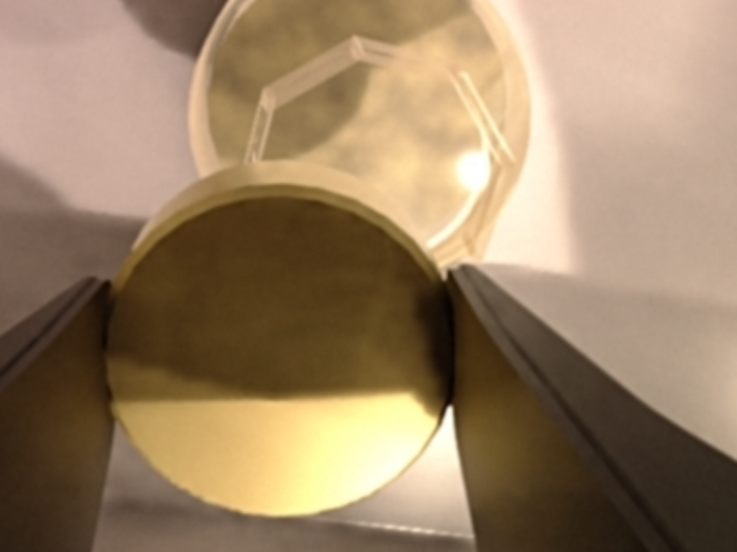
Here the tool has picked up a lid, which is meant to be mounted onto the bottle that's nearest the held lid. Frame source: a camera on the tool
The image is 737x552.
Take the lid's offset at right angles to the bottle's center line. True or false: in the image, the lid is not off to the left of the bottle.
False

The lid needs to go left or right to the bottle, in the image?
Right

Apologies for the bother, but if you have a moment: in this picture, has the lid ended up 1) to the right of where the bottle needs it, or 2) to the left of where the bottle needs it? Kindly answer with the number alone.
2

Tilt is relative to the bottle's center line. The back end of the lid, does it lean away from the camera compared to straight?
No

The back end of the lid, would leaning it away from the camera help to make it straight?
Yes

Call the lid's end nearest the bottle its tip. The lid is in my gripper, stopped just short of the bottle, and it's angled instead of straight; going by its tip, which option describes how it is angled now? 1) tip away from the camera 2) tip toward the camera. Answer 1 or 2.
1

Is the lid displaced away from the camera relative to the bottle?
Yes

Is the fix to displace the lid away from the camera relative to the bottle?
No
